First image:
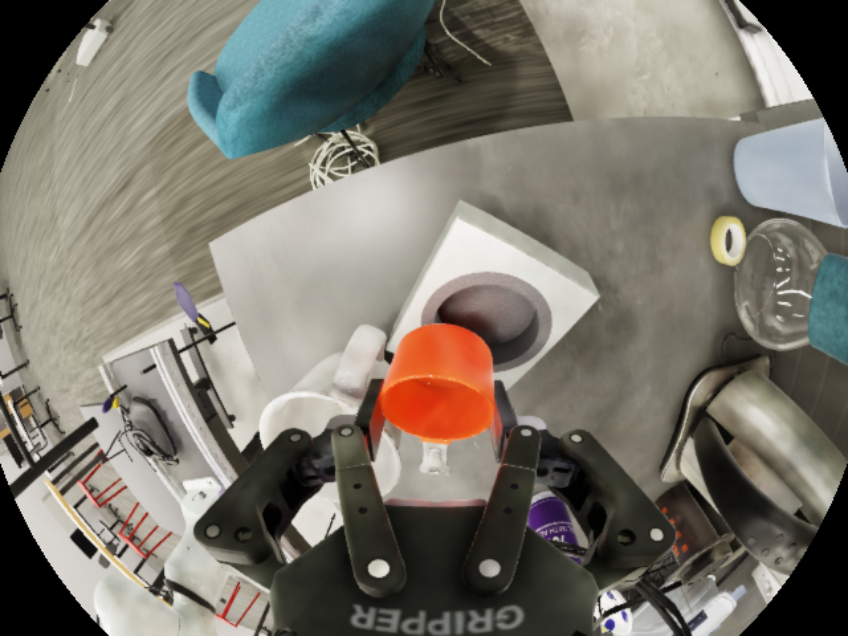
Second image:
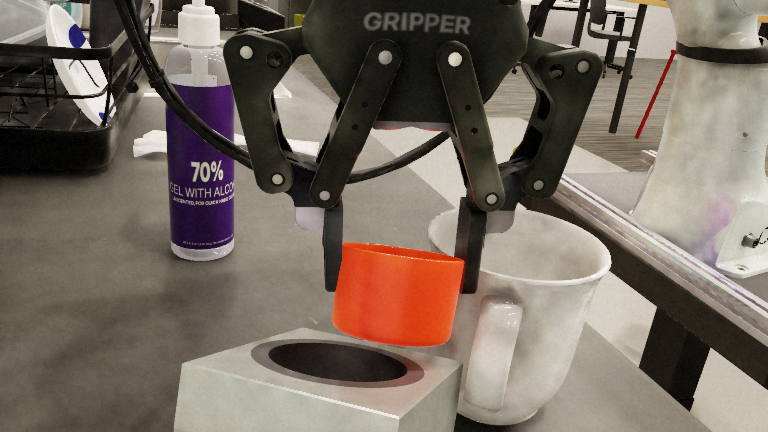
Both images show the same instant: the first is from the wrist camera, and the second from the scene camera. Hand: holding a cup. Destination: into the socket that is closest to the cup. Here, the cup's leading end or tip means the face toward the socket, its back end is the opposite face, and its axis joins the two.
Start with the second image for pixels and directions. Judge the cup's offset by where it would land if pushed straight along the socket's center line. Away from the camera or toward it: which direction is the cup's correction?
Toward the camera.

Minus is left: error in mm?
19.8 mm

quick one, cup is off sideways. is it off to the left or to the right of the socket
to the right
